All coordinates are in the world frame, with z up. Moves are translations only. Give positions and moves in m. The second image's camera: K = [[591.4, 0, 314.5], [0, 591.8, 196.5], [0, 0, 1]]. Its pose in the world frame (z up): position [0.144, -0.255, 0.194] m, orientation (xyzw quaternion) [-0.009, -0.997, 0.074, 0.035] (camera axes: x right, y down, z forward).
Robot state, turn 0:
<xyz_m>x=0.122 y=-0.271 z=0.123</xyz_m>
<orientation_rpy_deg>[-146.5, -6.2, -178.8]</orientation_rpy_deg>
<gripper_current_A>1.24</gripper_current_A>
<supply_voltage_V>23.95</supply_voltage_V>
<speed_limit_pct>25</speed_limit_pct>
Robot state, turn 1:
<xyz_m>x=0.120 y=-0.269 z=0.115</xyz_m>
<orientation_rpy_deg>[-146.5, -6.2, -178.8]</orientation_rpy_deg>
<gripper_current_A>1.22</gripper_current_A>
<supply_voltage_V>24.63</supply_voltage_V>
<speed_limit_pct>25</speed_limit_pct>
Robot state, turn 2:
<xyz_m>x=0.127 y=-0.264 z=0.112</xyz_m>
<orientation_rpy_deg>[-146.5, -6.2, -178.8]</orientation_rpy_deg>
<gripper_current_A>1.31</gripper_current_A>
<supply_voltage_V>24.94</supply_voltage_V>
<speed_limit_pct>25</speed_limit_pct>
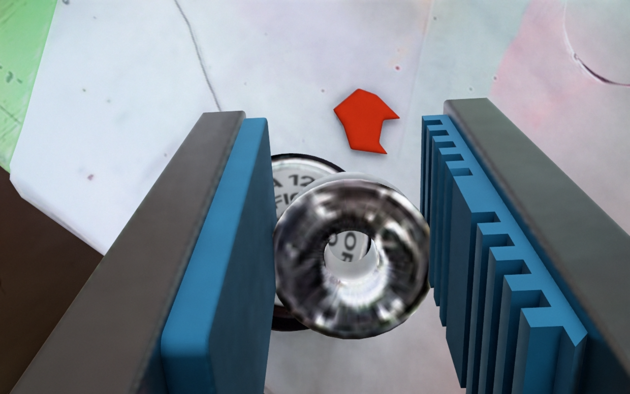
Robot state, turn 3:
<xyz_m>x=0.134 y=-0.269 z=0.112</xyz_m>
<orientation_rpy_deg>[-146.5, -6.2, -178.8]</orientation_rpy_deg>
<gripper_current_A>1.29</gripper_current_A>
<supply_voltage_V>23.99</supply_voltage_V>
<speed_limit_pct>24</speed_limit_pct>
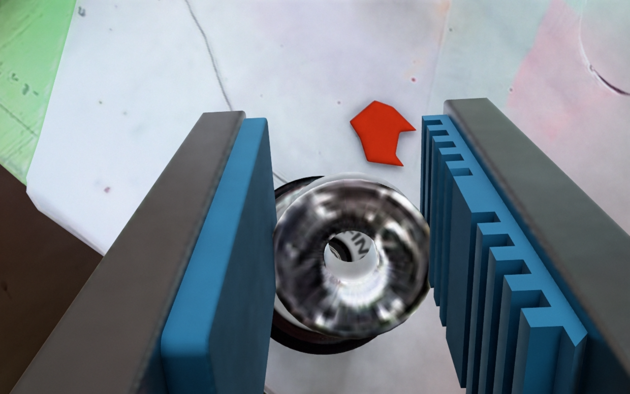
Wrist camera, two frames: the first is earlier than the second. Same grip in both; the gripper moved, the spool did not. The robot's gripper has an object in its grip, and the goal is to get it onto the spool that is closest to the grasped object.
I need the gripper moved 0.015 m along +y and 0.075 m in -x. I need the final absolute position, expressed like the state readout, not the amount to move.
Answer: x=0.059 y=-0.254 z=0.112
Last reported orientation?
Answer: [-146.5, -6.2, -178.8]
